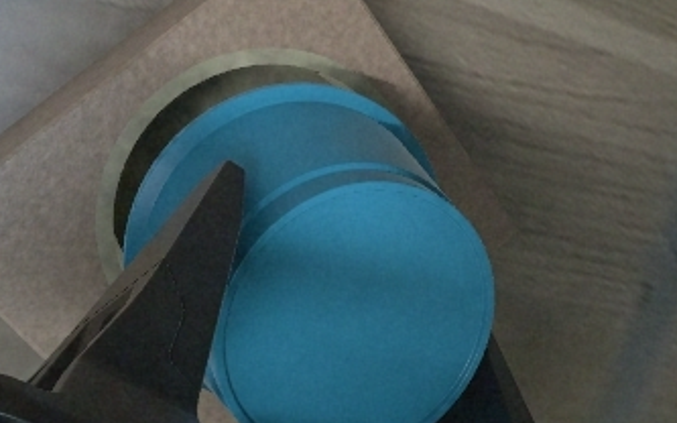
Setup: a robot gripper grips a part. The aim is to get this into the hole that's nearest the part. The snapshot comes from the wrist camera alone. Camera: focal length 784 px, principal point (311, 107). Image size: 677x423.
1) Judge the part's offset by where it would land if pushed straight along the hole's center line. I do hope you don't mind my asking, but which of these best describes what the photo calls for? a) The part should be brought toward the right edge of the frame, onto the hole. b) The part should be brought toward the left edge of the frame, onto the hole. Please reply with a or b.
a

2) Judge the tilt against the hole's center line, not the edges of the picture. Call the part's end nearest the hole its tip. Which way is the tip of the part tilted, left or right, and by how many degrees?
Left, 2 degrees

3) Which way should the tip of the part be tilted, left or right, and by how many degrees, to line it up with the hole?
Right, 2 degrees

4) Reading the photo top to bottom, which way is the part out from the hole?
Toward the top

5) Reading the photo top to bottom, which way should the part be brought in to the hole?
Toward the bottom
